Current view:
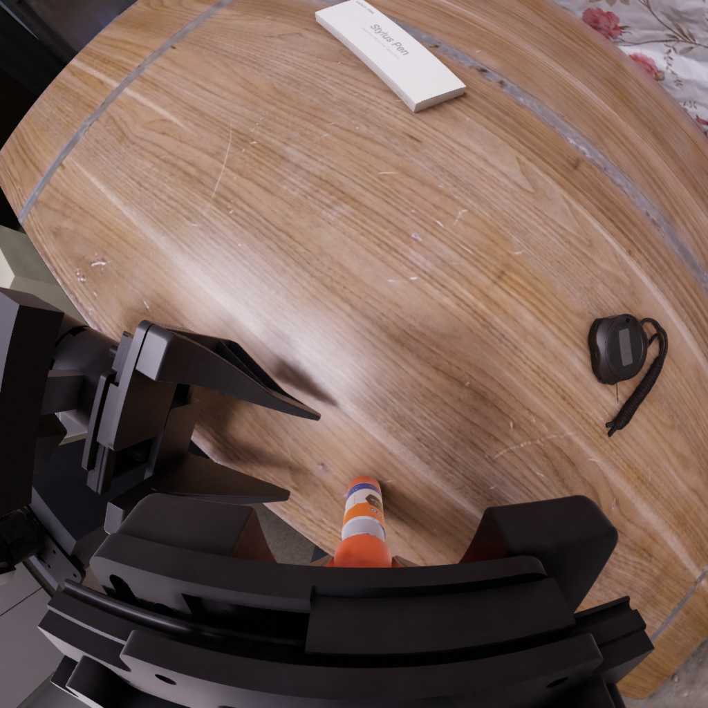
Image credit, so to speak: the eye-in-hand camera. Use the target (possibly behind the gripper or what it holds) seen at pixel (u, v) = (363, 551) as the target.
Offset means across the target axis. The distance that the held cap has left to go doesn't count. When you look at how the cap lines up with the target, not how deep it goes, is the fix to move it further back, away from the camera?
Yes
